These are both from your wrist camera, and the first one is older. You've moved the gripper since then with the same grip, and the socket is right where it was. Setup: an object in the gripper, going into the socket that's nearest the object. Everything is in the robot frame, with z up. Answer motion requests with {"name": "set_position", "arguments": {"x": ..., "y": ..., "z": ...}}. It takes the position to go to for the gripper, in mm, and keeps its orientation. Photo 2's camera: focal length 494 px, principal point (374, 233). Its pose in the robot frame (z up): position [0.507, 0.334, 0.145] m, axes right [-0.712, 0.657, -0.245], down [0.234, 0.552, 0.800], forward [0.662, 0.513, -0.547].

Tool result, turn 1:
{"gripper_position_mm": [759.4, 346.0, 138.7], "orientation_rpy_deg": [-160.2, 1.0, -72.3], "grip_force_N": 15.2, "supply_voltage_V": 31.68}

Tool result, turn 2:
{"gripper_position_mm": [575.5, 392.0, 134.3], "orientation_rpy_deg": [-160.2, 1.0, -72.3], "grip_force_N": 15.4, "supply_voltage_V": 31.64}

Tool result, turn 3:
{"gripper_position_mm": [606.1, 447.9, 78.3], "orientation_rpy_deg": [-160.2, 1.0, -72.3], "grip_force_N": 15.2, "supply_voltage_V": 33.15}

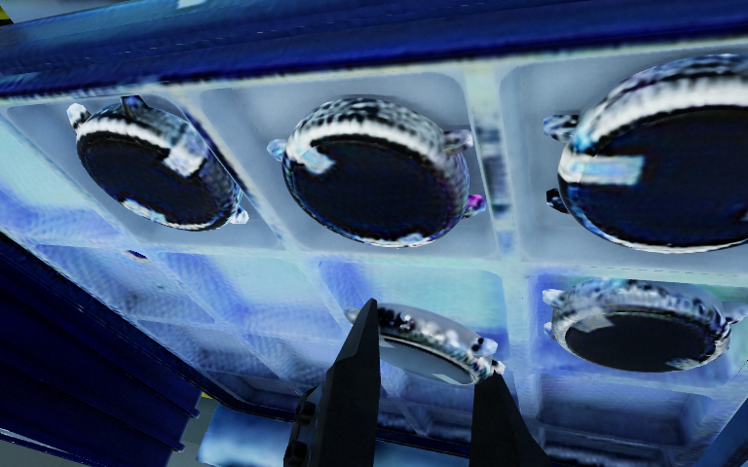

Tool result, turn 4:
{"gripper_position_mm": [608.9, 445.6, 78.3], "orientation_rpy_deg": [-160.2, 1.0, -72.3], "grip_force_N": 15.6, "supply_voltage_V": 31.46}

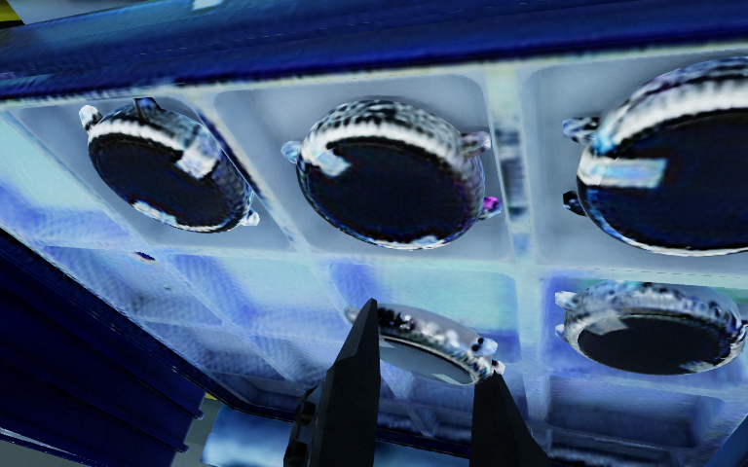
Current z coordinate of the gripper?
78.3 mm

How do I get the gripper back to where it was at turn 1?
{"name": "set_position", "arguments": {"x": 759.4, "y": 346.0, "z": 138.7}}

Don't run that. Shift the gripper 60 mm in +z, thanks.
{"name": "set_position", "arguments": {"x": 608.9, "y": 445.6, "z": 138.3}}
